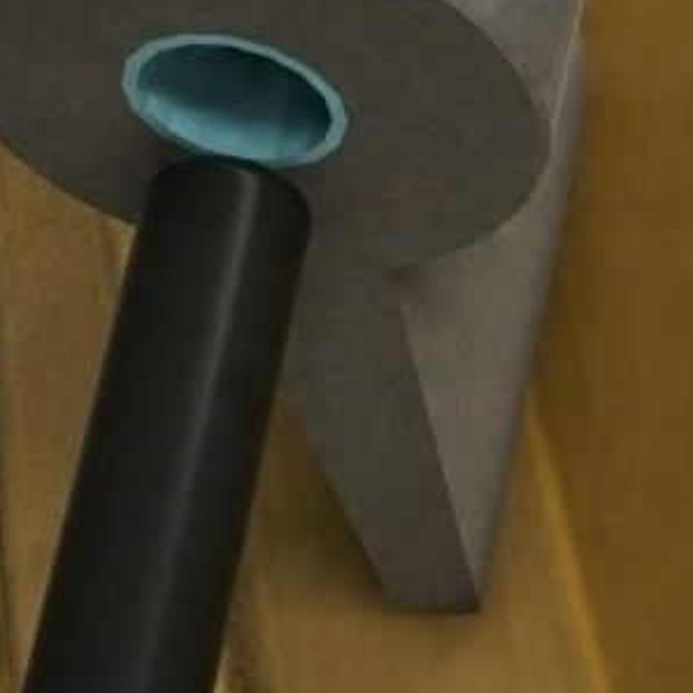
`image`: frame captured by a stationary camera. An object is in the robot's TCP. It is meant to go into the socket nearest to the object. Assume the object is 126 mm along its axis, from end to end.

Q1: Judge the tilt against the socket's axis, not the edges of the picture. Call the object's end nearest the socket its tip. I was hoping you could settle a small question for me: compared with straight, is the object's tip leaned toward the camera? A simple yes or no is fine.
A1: Yes

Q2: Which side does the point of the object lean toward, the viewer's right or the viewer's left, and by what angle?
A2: The viewer's left, 3°

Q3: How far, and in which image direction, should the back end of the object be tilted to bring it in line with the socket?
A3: 3° to the left

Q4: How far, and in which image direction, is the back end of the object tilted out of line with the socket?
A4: 3° to the right

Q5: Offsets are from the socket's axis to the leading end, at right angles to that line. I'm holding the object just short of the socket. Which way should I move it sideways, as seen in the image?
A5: Left.

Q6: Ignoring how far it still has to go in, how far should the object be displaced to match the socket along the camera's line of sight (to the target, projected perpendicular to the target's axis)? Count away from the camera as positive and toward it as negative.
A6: -1 mm
